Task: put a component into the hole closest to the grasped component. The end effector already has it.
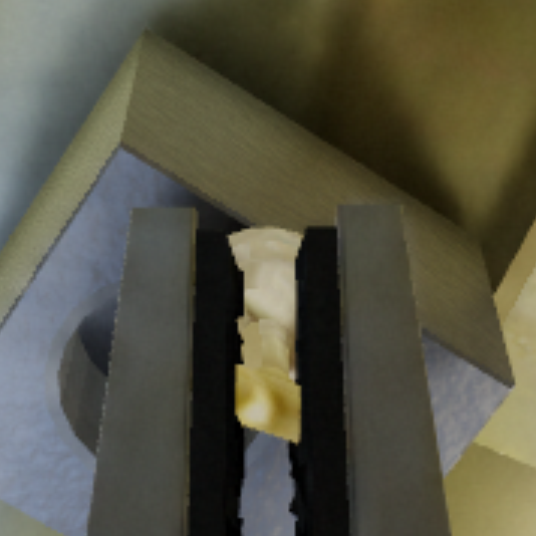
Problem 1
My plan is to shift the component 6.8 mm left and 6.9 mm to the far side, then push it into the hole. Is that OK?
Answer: Not yet. Swing the component's back end 6° to the far side, pivoting on its leading end. Then make that move, and push it straight in.
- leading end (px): [265, 308]
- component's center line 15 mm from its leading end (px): [266, 375]
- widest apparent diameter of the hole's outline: 214 px
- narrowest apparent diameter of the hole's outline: 193 px
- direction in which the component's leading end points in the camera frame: [-0.01, -0.30, 0.95]
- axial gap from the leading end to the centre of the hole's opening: 0.9 mm
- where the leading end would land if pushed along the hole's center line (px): [265, 304]
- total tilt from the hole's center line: 6°
